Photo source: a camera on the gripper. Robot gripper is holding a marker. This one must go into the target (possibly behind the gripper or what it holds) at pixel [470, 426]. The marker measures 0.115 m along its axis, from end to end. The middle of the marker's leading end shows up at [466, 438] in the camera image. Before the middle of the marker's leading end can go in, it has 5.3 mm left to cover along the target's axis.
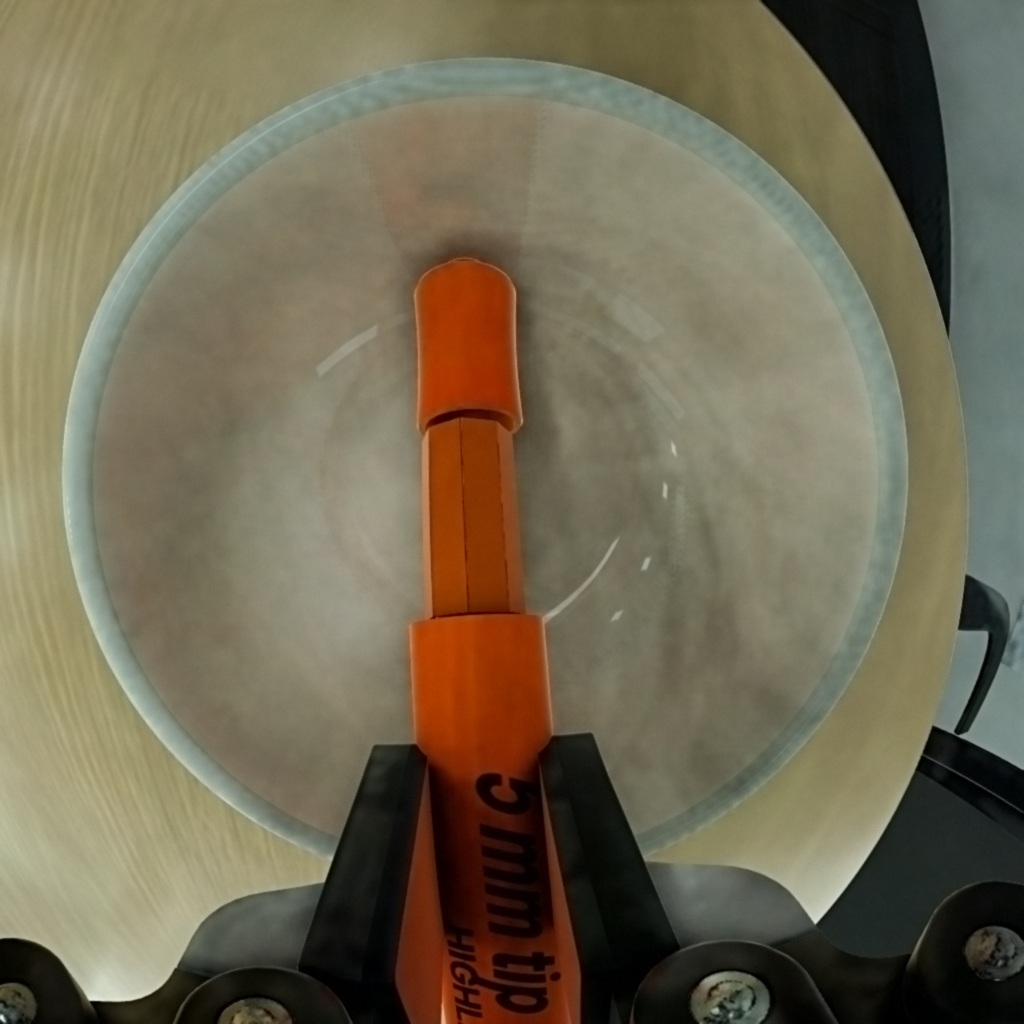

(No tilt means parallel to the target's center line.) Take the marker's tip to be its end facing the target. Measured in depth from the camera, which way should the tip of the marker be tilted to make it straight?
Toward the camera
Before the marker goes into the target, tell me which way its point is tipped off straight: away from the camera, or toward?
Away
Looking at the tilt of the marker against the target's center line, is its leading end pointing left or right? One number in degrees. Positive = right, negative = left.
0
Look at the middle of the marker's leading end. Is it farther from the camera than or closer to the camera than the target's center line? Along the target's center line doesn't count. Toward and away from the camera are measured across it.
Closer
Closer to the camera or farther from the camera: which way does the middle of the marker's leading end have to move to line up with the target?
Farther
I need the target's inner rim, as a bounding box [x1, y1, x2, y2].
[425, 409, 514, 442]
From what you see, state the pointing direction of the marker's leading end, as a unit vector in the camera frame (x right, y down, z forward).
[-0.07, -0.95, 0.31]
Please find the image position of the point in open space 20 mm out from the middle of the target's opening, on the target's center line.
[475, 545]
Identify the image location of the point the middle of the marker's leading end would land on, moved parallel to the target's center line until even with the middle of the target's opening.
[465, 405]
